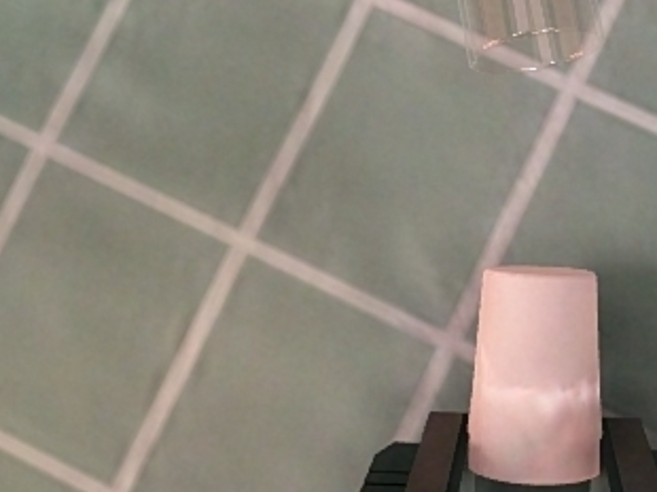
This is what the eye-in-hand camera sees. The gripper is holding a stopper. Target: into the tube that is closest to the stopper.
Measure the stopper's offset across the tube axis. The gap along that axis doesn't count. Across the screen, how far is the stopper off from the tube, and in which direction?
5.0 mm to the left
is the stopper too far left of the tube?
yes
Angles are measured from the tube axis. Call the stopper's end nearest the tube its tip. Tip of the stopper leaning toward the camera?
Yes
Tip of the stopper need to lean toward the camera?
No
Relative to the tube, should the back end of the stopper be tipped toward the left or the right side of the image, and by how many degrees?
Toward the right side, 12 degrees
